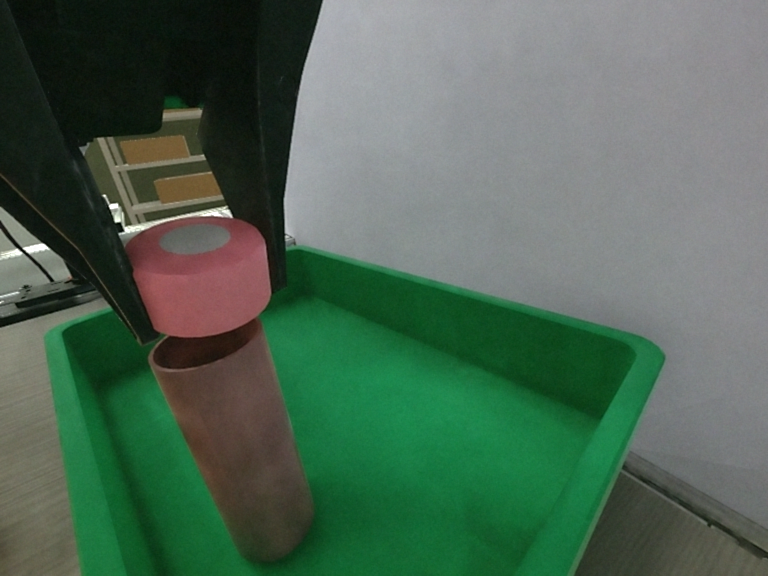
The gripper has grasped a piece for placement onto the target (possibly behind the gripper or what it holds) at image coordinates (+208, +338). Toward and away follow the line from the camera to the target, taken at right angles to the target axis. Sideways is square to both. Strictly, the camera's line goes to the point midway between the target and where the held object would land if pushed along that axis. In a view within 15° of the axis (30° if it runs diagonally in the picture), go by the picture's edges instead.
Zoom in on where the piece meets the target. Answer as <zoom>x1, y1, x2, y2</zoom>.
<zoom>110, 210, 350, 450</zoom>
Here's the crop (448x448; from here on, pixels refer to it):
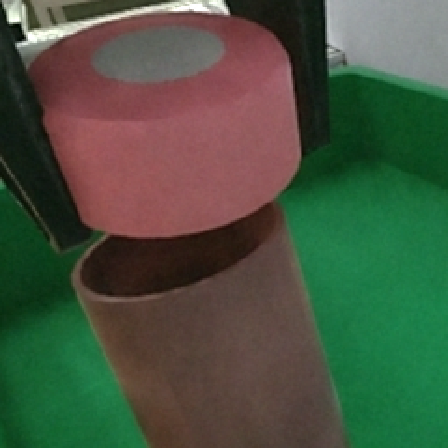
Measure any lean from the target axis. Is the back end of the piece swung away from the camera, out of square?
No
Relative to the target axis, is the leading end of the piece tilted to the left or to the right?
left
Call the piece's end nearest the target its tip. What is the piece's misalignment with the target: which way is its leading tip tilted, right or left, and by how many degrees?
Left, 3.9 degrees
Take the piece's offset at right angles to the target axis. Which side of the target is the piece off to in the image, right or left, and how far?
Right, 5.5 mm
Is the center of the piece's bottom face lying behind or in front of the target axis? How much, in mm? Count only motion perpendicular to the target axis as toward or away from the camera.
0.6 mm behind
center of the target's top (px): x=183, y=239
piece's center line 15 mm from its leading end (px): x=171, y=99
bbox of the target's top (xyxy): [71, 191, 283, 302]
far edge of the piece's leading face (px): x=168, y=108
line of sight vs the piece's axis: 55.0 degrees
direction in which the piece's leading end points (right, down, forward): [-0.09, 0.81, 0.57]
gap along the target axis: 16.0 mm
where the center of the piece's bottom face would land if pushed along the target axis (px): x=210, y=229
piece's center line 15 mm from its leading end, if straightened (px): x=162, y=93
